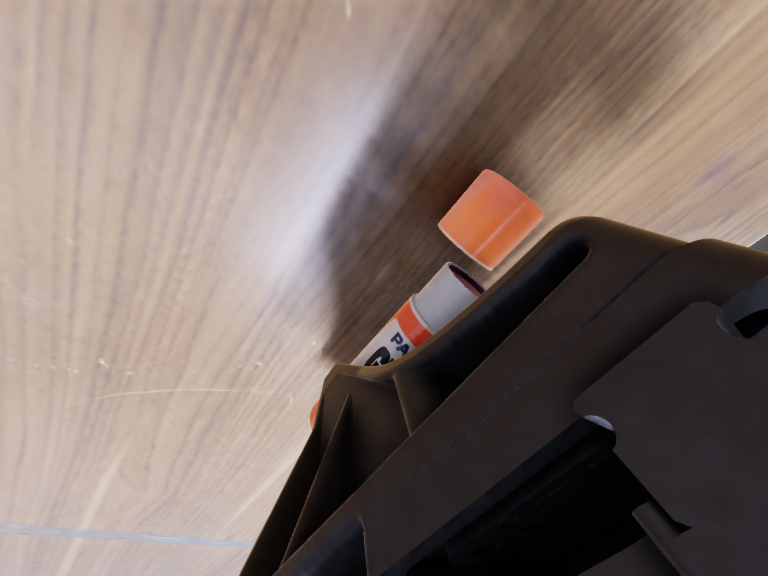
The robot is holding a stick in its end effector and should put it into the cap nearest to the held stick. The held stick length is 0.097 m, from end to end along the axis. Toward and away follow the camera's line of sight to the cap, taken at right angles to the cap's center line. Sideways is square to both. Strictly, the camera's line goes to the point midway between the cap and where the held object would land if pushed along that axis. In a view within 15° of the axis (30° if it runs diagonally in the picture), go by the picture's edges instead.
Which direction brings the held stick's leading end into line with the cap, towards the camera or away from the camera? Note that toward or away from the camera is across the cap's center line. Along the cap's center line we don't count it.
away
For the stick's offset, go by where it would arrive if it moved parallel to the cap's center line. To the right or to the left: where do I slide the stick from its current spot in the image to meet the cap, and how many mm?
To the left, 11.7 mm
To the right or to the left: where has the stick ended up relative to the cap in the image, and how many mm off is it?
To the right, 11.7 mm
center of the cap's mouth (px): (464, 246)
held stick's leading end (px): (472, 284)
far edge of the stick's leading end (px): (475, 278)
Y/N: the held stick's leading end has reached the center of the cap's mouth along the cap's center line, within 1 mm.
no
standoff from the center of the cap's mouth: 6.5 mm
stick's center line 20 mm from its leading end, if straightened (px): (435, 320)
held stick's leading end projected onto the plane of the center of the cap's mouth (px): (486, 270)
